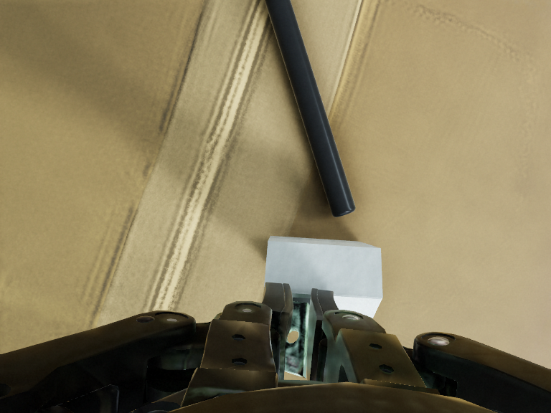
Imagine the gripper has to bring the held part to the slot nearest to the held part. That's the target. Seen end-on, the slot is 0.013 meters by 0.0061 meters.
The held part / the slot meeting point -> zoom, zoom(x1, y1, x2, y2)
zoom(230, 290, 350, 410)
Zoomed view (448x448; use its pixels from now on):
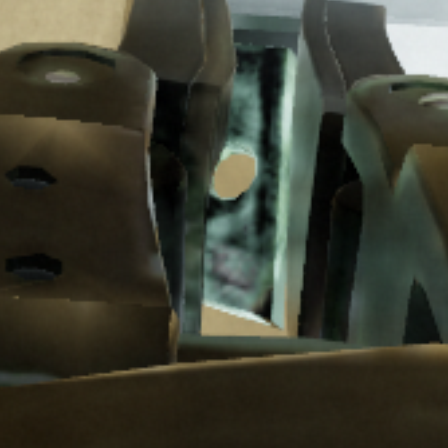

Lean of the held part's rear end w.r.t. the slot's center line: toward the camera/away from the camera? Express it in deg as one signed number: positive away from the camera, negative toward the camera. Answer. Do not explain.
+1

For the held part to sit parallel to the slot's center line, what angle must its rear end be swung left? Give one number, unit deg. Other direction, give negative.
0

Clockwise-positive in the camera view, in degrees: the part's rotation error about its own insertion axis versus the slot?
-20°

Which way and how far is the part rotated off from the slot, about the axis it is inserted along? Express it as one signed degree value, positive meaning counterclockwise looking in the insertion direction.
+20°

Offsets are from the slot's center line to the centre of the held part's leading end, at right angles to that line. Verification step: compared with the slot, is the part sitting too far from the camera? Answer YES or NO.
NO

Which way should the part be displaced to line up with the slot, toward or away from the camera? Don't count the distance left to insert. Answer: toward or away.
away

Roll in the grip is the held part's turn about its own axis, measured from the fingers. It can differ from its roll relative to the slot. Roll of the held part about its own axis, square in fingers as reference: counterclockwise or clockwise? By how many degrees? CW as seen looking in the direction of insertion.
counterclockwise, 21°

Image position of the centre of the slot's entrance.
(239, 41)

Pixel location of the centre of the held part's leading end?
(241, 40)

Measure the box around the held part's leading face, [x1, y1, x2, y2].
[185, 32, 298, 49]

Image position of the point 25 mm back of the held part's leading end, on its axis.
(225, 319)

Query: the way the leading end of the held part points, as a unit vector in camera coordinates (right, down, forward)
[0.07, -0.86, 0.50]

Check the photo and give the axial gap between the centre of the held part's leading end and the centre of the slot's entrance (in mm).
1.0 mm

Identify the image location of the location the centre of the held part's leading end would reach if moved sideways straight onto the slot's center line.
(238, 51)

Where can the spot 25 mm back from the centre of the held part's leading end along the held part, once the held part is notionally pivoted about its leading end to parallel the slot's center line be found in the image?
(227, 317)

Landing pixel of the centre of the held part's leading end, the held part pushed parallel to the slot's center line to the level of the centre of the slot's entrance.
(242, 30)
